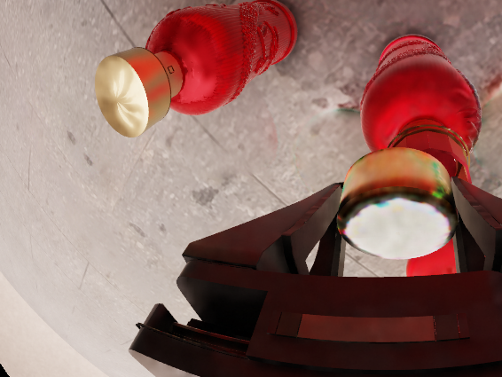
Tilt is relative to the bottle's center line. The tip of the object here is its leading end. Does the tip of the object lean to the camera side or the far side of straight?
It leans to the camera side, by 10°.

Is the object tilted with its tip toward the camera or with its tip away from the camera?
It's tilted 10° with its tip toward the camera.

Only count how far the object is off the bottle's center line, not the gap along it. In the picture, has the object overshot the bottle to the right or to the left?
It has overshot to the left.

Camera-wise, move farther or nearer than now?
Farther
